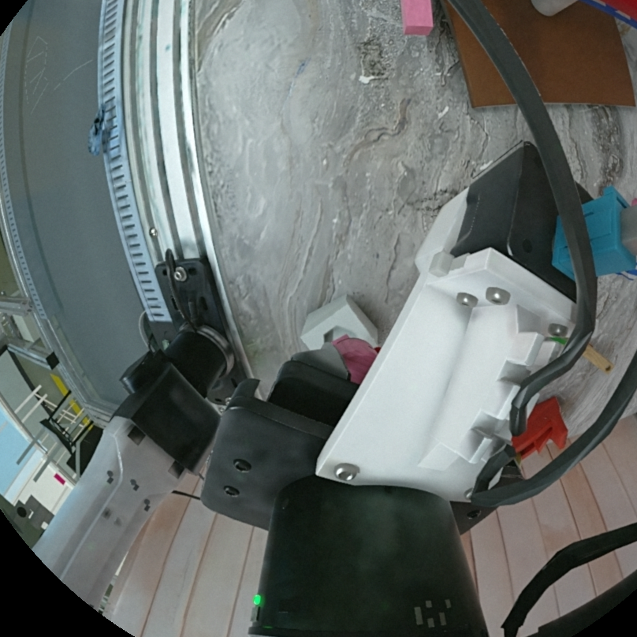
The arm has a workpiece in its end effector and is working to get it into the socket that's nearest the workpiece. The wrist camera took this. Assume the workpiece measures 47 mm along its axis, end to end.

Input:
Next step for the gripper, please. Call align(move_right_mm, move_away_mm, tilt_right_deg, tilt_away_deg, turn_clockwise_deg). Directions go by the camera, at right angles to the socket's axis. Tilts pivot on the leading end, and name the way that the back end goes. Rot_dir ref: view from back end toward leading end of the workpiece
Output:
align(-3.4, 2.6, -2, 0, 0)
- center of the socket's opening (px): (342, 345)
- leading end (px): (349, 355)
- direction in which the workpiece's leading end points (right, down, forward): [-0.13, -0.02, 0.99]
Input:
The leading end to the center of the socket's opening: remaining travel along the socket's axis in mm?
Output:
Hard to tell at this size: about 26 to 51 mm. A closer look would settle it.
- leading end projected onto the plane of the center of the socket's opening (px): (345, 341)
